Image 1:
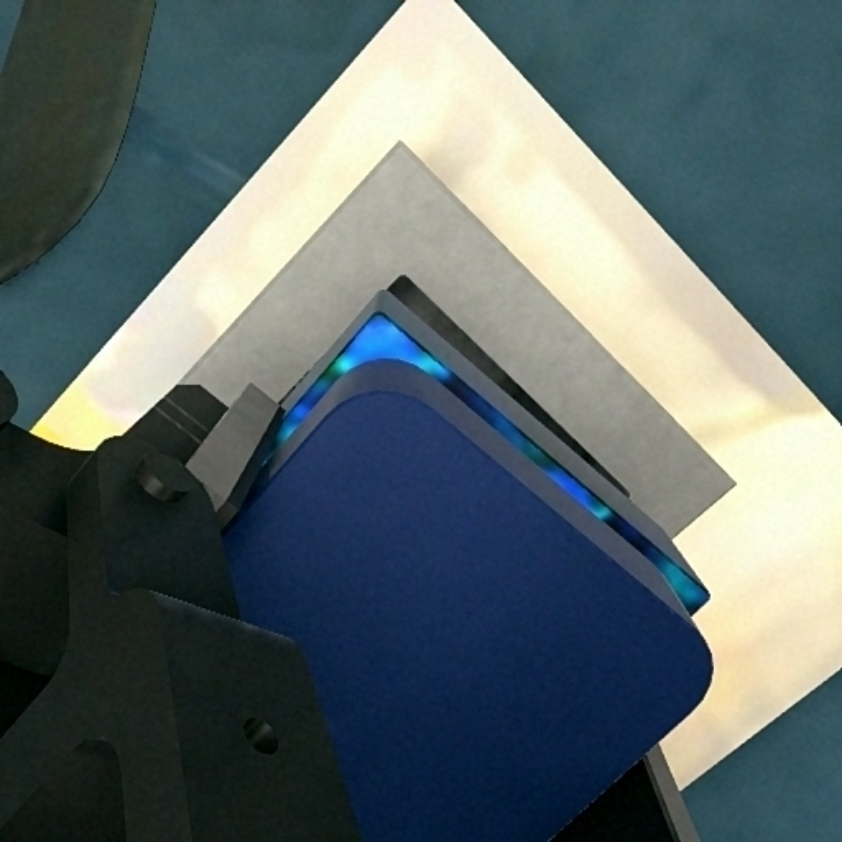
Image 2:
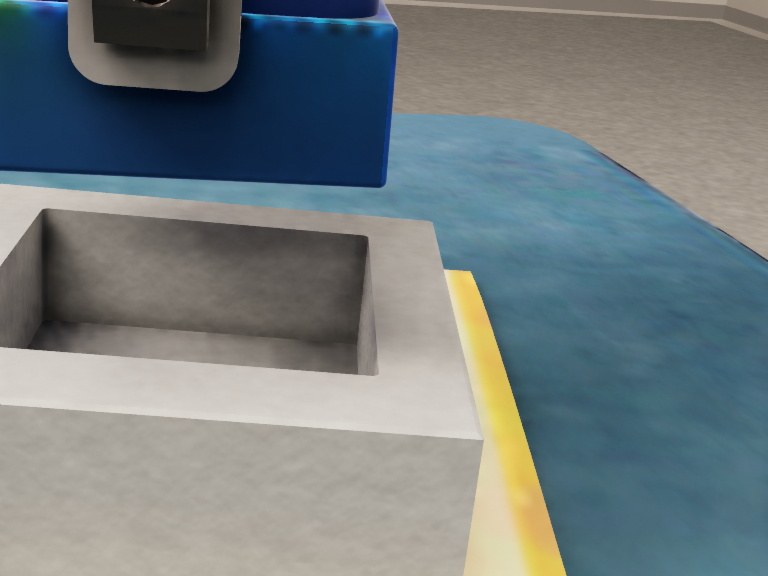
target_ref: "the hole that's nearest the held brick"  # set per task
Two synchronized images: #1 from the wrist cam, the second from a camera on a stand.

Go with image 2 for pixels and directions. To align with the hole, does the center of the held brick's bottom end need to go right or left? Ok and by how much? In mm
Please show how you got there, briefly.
Leading end at [180, 122], hole at [188, 281]
Gap along the axis ≈ 29.2 mm
Pushed straight in, it lands at [173, 285]
Its miss has a component of 15.3 px left
Scale that way ≈ 5.75 px/mm
Offset = 15.3 / 5.75 = 2.7 mm
Answer: 2.7 mm right
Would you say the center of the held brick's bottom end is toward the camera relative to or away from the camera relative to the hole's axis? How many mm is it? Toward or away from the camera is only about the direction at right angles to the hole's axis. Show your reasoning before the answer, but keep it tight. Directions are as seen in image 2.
Image 2: leading end at [180, 122], hole at [188, 281]
Image 1: leading end at [404, 548], hole at [407, 498]
Let g be the gap along the axis, d the offset away from image 2's camera, and s the offset to the right in image 2
s ≈ -2.7 mm
In image 2 it looks 26.2 mm out along the axis: 0.93 g + 0.37 d = 26.2
In image 1 it looks -0.4 mm across the axis (right is positive): 0.8 d - 0.6 s = -0.4
Solving: g = 29.2 mm, d = -2.5 mm
Answer: 2.5 mm toward
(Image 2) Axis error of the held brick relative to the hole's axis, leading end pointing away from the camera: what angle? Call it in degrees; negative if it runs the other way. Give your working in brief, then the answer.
Leading end at [180, 122]
10 mm back along its center line: [180, 63]
If it were straight, that would be at [182, 63]
The difference has a component of 0.1 px toward the camera
At about 1.26 px/mm, that's 0.1 / 1.26 = 0.1 mm
Its back end leans asin(0.1 / 10) = 1° that way, so its leading end points away from the camera
Answer: 1
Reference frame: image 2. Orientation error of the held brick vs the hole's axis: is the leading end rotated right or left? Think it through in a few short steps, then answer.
Leading end at [180, 122]
10 mm back along its center line: [180, 63]
If it were straight, that would be at [182, 63]
The difference has a component of 1.8 px left
At about 6.23 px/mm, that's 1.8 / 6.23 = 0.3 mm
Its back end leans asin(0.3 / 10) = 2° that way, so its leading end points right
Answer: Right
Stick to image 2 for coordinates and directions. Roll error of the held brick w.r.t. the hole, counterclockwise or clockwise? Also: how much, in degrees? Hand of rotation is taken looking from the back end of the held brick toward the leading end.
3° counterclockwise
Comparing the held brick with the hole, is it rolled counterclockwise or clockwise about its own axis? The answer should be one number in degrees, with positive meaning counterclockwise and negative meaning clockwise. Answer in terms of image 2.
3
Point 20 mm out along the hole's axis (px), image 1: [406, 542]
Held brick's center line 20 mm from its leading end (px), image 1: [403, 607]
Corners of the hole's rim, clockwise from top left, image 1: [402, 272], [632, 495], [411, 689], [182, 502]
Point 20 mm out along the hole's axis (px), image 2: [193, 172]
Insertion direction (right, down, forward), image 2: [-0.10, 0.93, 0.37]
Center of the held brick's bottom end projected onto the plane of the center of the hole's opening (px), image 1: [405, 482]
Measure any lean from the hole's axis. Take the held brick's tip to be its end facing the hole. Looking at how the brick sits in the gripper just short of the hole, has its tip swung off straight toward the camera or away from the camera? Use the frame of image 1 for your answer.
Its tip has swung 2° away from the camera.
